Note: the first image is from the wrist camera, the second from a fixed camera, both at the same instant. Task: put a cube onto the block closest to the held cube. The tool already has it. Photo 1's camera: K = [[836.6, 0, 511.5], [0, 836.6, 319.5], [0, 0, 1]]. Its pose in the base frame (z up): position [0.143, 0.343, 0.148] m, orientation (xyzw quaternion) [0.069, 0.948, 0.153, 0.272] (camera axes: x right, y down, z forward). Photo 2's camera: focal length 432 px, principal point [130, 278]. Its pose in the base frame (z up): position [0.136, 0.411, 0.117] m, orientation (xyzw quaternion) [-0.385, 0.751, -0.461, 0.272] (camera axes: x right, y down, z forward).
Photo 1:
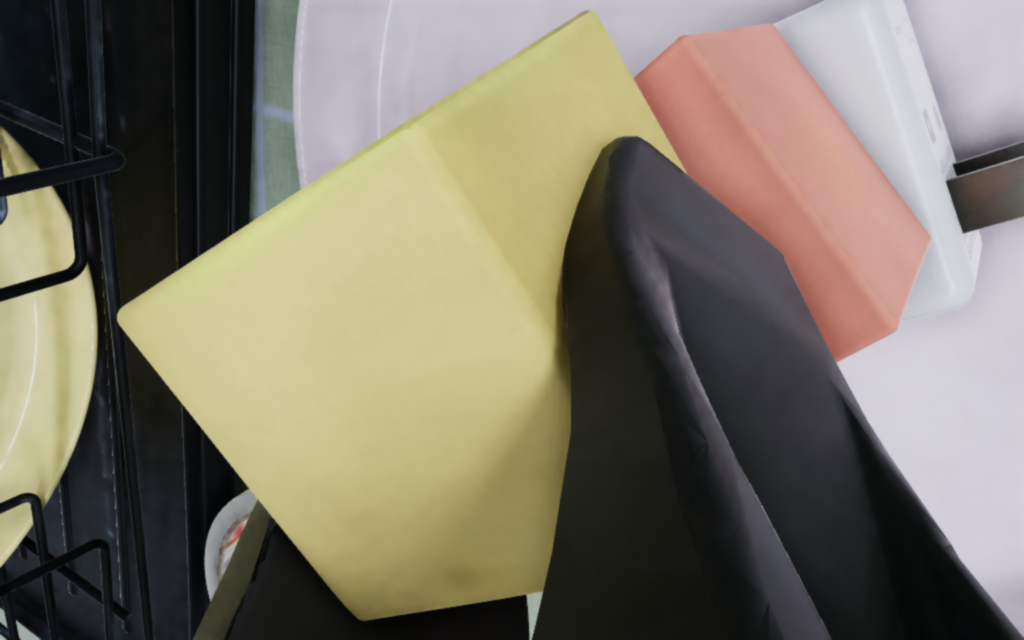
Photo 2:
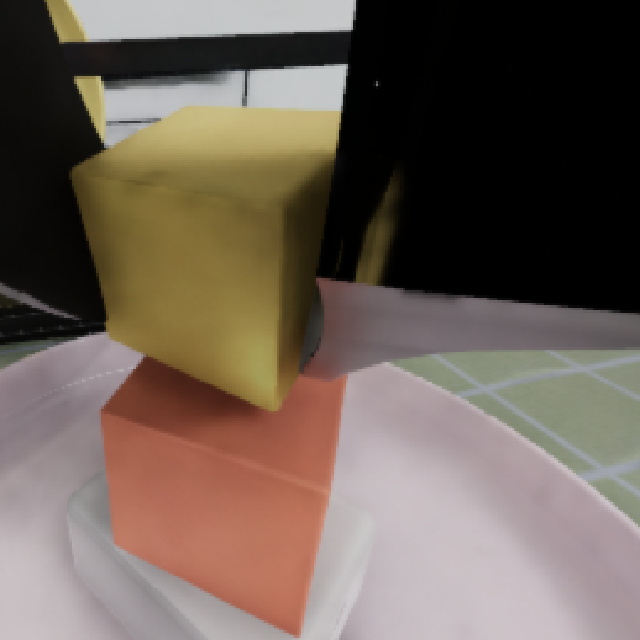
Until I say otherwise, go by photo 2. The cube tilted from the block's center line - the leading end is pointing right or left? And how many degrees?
Right, 4 deg
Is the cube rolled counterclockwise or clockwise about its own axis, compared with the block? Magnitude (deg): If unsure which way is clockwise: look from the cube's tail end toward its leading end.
Clockwise, 11 deg
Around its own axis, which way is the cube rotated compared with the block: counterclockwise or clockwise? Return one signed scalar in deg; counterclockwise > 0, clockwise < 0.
-11
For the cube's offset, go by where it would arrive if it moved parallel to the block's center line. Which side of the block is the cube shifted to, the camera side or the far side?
The far side, 10.9 mm.
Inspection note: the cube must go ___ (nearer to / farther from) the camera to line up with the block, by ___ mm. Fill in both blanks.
Nearer to, 10.9 mm
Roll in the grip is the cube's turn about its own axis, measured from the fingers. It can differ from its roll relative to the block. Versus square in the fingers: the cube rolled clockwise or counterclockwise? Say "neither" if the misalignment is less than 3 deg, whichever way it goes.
Clockwise
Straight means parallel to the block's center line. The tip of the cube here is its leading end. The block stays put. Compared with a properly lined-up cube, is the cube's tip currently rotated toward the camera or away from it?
The tip is rotated 11° away from the camera.
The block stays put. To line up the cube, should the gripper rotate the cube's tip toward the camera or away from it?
Rotate the tip 11° toward the camera.
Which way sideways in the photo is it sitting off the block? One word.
left
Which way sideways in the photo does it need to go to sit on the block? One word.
right
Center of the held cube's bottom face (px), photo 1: [544, 235]
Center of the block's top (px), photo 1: [652, 276]
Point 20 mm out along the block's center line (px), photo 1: [570, 341]
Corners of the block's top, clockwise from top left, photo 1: [456, 233], [683, 30], [903, 330], [628, 473]
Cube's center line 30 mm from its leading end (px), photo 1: [406, 394]
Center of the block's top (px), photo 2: [234, 376]
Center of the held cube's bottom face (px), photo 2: [228, 316]
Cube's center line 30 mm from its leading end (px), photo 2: [223, 169]
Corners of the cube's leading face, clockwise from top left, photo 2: [106, 339], [198, 253], [350, 292], [276, 418]
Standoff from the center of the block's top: 6.0 mm
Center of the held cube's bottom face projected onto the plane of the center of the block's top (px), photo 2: [227, 341]
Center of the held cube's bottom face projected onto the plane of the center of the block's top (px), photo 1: [569, 222]
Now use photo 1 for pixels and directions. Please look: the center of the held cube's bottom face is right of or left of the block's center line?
Left
